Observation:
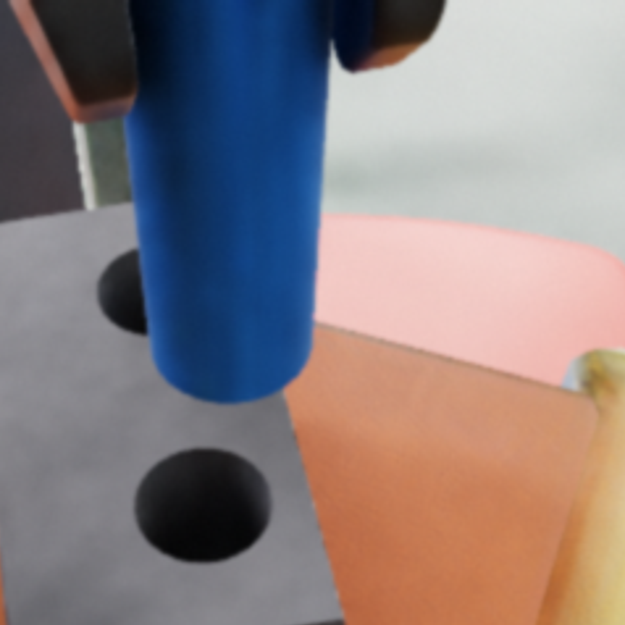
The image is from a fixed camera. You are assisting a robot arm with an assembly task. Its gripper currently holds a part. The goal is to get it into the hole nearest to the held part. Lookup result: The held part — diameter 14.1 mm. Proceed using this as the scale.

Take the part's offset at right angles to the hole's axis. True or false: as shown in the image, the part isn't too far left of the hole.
True

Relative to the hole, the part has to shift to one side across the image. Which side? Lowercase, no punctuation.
left

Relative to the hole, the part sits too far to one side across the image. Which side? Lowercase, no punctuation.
right

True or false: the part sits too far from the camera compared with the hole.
False

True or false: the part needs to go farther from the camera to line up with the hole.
True

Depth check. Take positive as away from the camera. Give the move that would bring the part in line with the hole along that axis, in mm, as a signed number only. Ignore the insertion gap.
+1.1
